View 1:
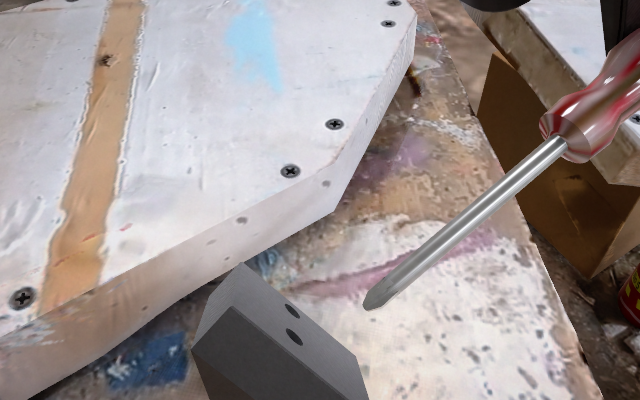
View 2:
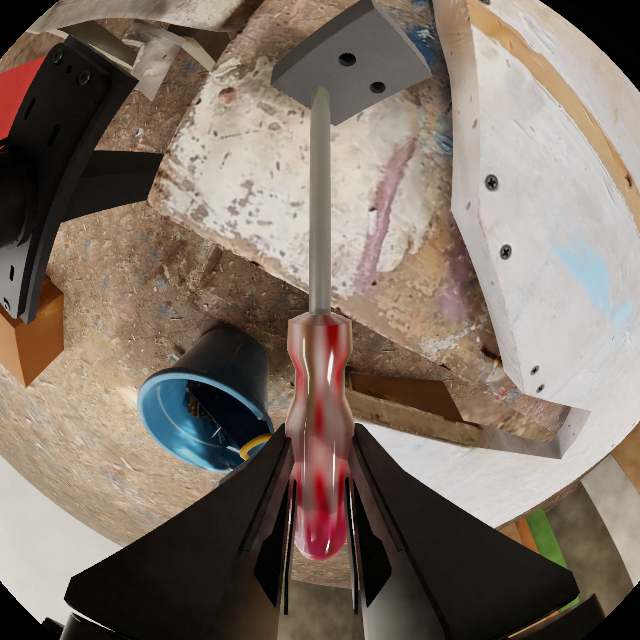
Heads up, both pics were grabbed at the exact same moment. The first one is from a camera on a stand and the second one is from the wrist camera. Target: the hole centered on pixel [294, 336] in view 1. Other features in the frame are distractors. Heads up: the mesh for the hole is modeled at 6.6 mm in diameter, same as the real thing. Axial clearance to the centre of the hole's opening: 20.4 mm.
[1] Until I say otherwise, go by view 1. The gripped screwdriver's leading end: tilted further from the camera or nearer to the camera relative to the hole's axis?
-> nearer
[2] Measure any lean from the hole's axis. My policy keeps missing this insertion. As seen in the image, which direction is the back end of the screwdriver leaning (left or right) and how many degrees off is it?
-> Right, 6 degrees
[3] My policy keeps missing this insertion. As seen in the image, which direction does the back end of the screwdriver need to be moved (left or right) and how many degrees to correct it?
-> Left, 6 degrees
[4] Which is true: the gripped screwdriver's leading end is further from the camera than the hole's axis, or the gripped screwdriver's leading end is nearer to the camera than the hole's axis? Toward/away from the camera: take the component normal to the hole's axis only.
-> nearer
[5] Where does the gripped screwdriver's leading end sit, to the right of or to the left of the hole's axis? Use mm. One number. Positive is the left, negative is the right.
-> -8.5
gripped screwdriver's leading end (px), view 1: (364,308)
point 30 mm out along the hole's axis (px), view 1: (367,259)
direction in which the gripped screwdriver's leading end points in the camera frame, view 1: [-0.77, 0.62, -0.12]
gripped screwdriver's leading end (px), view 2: (320,87)
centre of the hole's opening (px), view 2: (347,59)
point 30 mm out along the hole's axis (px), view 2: (353,107)
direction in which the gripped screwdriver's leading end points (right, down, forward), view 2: [0.00, -0.99, -0.14]
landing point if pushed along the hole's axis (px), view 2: (319,57)
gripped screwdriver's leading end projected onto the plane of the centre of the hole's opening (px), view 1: (312,363)
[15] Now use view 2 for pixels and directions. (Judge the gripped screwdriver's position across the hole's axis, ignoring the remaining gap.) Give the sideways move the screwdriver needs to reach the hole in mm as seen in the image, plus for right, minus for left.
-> +9.6 mm
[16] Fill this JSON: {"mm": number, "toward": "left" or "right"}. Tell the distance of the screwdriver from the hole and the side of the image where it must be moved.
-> {"mm": 9.6, "toward": "right"}
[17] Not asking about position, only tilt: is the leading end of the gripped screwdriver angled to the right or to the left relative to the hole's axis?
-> right
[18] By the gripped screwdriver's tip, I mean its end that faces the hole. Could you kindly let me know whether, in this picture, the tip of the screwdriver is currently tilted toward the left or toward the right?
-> The tip is tilted toward the right.
